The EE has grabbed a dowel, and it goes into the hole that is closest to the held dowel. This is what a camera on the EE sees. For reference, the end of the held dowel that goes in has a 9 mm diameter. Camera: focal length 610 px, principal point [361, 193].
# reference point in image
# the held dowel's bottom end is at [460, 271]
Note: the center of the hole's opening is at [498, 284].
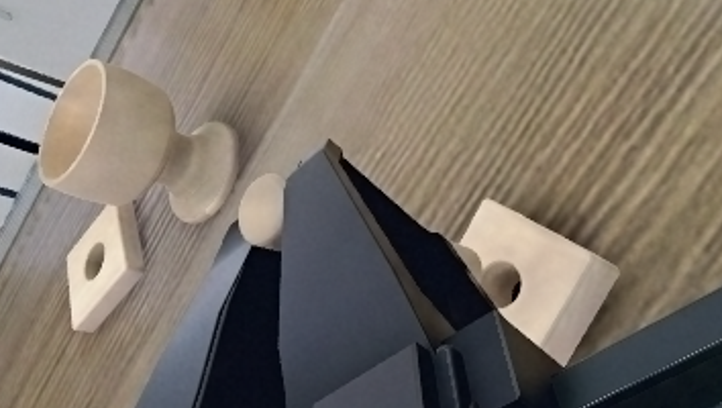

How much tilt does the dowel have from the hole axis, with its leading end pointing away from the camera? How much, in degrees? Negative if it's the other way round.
+4
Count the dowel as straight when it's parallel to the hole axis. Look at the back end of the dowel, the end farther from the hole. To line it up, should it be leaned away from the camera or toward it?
Away
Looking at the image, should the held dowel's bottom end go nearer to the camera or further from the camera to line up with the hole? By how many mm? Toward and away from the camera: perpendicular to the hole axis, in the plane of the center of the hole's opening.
4 mm further
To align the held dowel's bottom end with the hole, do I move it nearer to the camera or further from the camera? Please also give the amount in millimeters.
4 mm further
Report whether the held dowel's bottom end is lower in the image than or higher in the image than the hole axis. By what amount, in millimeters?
0 mm
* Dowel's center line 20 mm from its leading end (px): [398, 250]
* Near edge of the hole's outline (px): [518, 291]
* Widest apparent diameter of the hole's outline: 48 px
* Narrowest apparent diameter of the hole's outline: 42 px
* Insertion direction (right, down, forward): [0.66, 0.29, 0.70]
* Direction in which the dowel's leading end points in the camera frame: [0.61, 0.25, 0.75]
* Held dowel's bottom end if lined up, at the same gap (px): [443, 263]
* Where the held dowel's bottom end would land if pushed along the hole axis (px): [514, 291]
